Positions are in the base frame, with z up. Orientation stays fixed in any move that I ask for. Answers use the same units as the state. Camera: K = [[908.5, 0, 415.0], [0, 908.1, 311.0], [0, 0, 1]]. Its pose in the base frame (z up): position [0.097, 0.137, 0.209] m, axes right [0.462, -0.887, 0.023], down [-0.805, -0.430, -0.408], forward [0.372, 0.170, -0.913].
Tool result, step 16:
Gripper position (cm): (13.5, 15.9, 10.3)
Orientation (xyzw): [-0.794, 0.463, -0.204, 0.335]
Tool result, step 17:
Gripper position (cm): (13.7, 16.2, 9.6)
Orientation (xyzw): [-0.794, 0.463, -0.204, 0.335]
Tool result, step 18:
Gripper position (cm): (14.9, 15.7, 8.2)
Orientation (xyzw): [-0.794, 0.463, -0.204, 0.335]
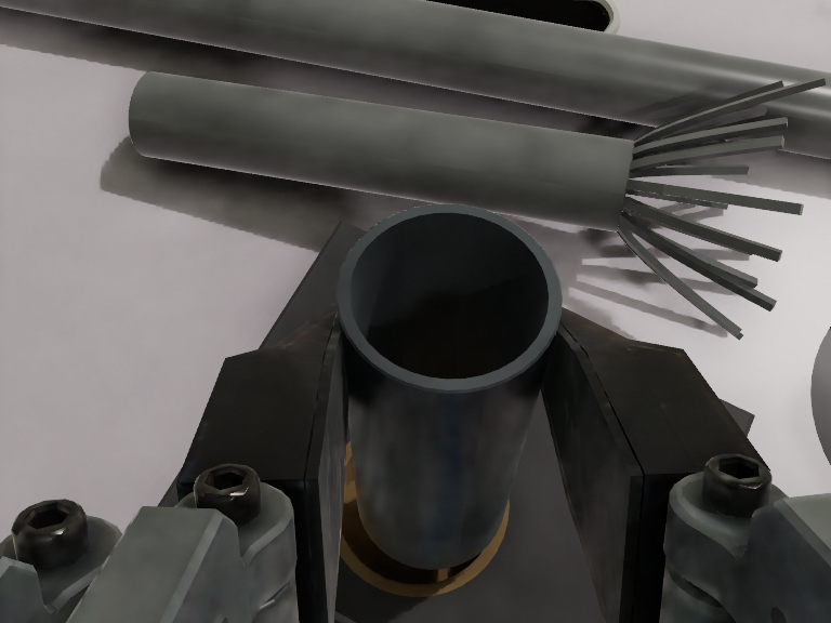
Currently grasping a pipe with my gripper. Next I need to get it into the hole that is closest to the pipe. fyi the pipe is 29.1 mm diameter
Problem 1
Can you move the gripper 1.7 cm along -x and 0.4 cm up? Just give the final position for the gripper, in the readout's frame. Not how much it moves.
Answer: (13.2, 15.7, 8.6)

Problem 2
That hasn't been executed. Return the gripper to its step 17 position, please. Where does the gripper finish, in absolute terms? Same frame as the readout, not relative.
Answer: (13.7, 16.2, 9.6)

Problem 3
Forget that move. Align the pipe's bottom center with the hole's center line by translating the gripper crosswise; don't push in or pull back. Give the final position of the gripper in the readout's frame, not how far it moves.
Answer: (14.8, 16.0, 8.2)
